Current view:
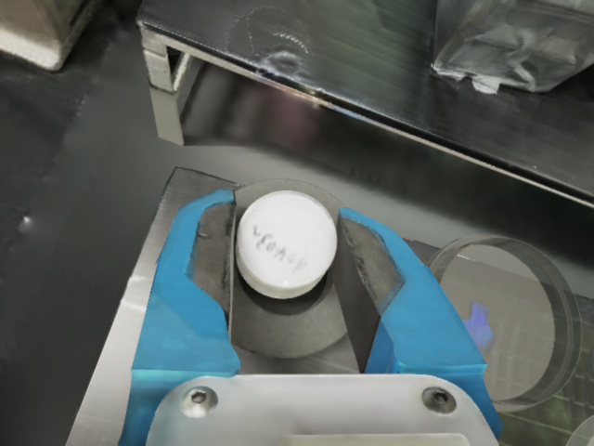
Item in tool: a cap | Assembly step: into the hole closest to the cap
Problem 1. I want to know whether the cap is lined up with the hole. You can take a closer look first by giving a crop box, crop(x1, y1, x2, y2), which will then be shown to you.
crop(180, 190, 380, 390)
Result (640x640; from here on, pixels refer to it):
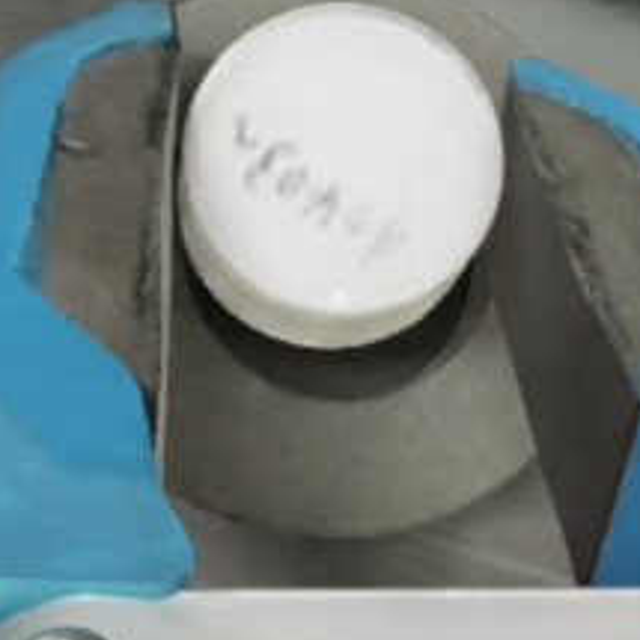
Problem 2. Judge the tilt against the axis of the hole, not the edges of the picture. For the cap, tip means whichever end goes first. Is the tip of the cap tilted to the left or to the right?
The tip is tilted to the right.
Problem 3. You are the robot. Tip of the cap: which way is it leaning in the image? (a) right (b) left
a
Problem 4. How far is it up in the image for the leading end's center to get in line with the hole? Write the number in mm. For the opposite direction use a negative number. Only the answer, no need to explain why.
-3.7
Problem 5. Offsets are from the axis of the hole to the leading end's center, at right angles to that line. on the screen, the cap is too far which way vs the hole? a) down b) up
b
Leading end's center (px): (330, 196)
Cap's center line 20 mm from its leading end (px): (342, 161)
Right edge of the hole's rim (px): (501, 241)
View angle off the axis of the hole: 15°
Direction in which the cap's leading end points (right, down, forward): [-0.10, 0.28, 0.96]
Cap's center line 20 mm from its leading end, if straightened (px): (361, 165)
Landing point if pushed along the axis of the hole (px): (318, 208)
